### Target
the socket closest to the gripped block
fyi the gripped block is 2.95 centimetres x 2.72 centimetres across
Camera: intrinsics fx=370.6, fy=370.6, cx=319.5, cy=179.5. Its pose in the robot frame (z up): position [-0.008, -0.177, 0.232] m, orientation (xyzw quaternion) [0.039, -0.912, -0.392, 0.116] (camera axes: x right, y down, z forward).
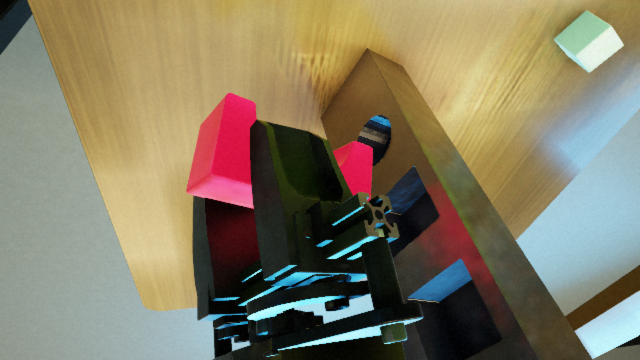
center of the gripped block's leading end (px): (348, 188)
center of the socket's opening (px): (402, 211)
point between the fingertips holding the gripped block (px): (261, 156)
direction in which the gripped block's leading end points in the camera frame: [0.83, 0.25, 0.50]
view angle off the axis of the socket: 48 deg
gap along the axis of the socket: 32.4 mm
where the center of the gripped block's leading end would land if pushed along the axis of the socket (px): (407, 204)
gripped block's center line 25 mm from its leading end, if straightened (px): (293, 173)
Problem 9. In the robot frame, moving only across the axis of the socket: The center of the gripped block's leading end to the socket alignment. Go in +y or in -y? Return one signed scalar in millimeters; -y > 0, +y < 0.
-3.5
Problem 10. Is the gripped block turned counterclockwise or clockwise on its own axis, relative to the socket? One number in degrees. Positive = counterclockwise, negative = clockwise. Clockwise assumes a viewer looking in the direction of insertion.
-29
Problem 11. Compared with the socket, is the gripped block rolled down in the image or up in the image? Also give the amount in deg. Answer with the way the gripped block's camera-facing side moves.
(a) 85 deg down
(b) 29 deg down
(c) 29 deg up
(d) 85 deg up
b
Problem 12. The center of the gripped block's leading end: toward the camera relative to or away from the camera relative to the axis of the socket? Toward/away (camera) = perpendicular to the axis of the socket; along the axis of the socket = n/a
toward
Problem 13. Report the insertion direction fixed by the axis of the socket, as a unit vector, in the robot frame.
[-0.93, 0.36, 0.00]
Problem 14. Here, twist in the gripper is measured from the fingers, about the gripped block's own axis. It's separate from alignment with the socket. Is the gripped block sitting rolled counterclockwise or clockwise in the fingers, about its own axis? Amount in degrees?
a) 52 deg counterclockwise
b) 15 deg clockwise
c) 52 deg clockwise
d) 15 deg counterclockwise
b
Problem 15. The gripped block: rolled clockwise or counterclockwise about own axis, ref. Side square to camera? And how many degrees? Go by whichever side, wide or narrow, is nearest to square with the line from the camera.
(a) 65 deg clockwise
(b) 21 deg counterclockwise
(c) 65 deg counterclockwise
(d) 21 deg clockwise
b
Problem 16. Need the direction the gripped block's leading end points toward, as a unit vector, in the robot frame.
[-0.92, 0.39, 0.00]
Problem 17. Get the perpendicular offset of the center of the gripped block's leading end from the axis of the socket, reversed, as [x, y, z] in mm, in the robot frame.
[1.4, 3.5, 1.3]
